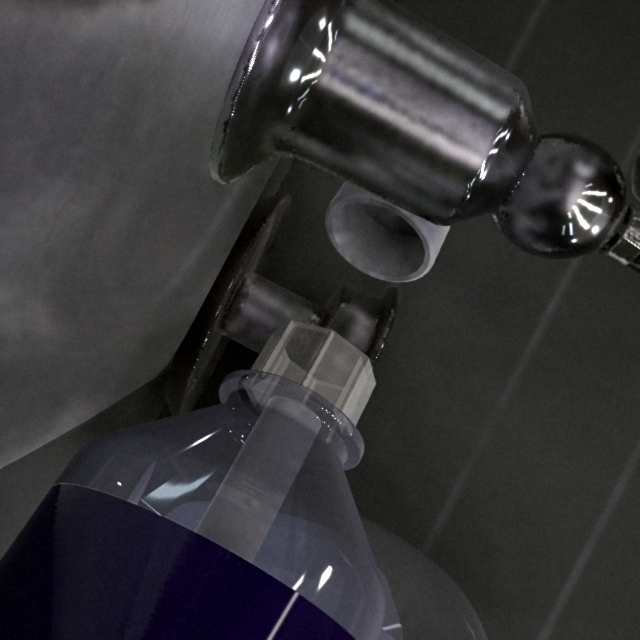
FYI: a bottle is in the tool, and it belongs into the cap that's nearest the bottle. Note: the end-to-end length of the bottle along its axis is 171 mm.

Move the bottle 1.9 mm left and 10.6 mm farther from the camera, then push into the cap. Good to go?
Yes. It's already straight, so go ahead.
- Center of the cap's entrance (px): [377, 241]
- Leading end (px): [323, 358]
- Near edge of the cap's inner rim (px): [393, 211]
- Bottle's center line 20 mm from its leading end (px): [266, 463]
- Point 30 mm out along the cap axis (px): [311, 358]
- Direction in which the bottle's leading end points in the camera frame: [0.42, -0.75, 0.51]
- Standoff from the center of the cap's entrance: 34.5 mm
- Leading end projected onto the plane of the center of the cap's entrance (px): [403, 214]
